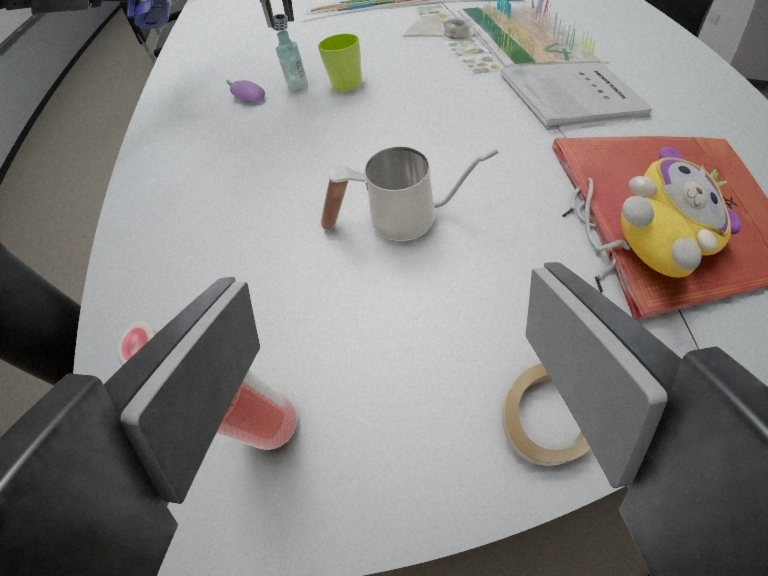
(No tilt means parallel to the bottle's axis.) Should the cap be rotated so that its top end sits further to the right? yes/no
no

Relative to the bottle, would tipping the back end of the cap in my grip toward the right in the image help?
No

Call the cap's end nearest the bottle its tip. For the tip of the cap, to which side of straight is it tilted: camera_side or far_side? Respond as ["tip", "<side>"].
["tip", "far_side"]

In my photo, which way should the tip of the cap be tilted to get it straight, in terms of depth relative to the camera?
Toward the camera
